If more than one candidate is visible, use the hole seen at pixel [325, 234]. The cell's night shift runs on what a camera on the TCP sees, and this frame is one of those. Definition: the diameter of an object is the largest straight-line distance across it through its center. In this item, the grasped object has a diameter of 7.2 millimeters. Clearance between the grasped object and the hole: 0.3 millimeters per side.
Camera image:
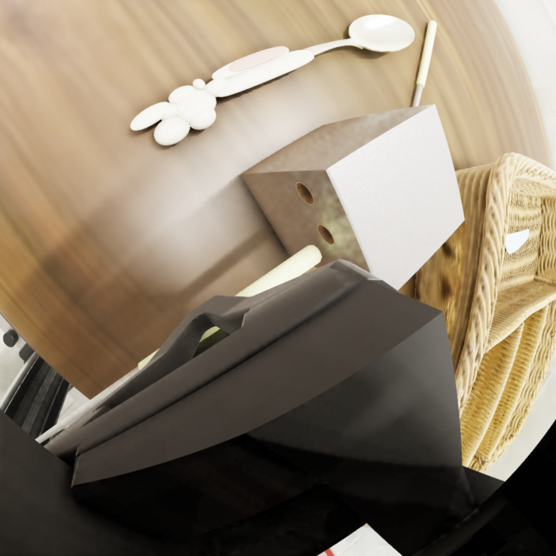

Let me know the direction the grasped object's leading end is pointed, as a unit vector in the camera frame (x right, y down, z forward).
[0.83, -0.56, 0.06]
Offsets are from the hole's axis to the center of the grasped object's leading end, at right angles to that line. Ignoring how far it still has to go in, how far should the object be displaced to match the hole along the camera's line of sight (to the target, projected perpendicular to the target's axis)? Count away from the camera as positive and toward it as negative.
-8.0 mm
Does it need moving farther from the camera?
No.
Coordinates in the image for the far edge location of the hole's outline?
[322, 237]
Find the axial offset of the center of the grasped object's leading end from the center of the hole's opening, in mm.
2.9 mm
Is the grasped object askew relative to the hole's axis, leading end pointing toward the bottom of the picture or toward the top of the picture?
Down
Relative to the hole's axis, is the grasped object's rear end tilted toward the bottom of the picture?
No
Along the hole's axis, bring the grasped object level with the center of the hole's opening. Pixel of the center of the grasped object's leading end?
[324, 246]
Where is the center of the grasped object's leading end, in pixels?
[318, 250]
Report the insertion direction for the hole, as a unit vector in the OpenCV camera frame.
[0.78, -0.61, 0.16]
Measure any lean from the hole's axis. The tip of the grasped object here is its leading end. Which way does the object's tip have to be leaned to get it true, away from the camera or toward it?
Away
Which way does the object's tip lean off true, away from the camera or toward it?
Toward
